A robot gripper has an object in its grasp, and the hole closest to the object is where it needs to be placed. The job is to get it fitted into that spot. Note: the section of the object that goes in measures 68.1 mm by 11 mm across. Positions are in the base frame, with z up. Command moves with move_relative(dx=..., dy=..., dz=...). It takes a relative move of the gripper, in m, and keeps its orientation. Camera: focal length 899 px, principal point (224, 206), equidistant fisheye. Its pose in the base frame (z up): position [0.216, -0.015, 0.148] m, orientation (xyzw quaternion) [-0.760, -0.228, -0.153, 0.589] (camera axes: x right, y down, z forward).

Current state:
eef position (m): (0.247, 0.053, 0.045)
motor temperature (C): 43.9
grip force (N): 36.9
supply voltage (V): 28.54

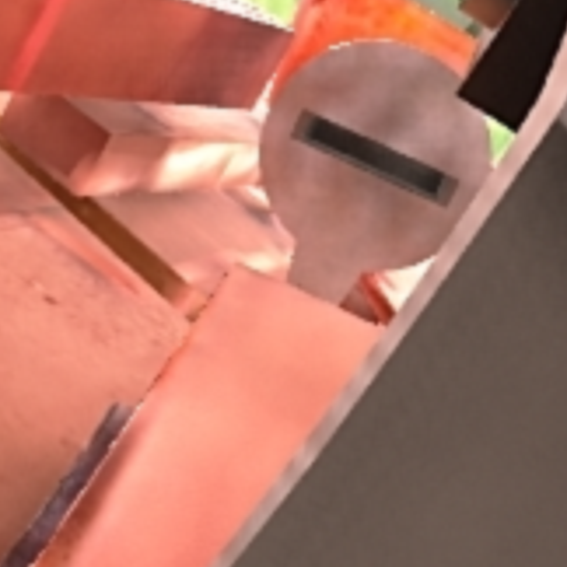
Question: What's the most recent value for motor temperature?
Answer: 43.9 C
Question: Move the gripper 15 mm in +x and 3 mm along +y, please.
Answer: move_relative(dx=0.015, dy=0.003, dz=0.000)
